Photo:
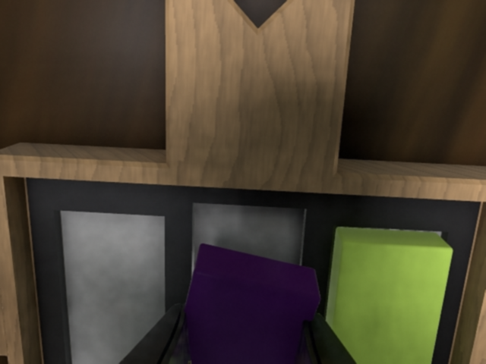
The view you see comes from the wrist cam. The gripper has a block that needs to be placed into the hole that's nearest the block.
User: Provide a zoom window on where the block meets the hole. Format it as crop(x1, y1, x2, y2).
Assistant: crop(70, 74, 360, 364)
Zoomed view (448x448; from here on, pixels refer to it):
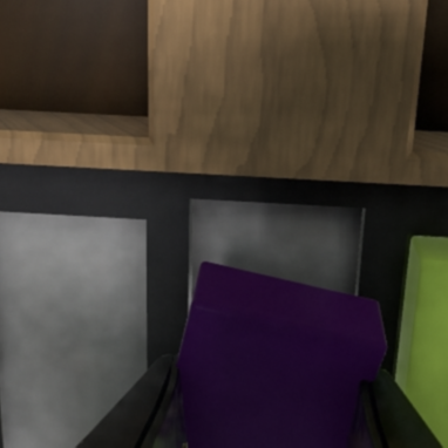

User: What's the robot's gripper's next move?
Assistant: Swing the block's tail end 8° nearer to the camera, pivoting on its leading end. Twist it 12° anticlockwise, as seen from its tail end. Shift the block 4.6 mm nearer to the camera. Then slide it straight in.

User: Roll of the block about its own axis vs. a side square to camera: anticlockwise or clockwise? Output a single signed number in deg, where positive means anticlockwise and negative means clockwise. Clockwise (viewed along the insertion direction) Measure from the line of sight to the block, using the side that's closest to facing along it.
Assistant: -12

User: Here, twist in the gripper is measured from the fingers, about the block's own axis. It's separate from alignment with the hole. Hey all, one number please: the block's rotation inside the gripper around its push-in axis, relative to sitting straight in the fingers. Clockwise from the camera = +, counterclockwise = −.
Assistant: 12°

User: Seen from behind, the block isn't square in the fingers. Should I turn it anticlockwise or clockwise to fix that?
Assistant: anticlockwise
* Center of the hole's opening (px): (273, 283)
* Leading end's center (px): (269, 349)
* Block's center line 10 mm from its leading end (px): (267, 395)
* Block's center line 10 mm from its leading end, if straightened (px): (266, 387)
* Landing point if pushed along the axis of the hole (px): (272, 307)
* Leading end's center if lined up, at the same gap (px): (270, 323)
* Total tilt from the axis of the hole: 8°
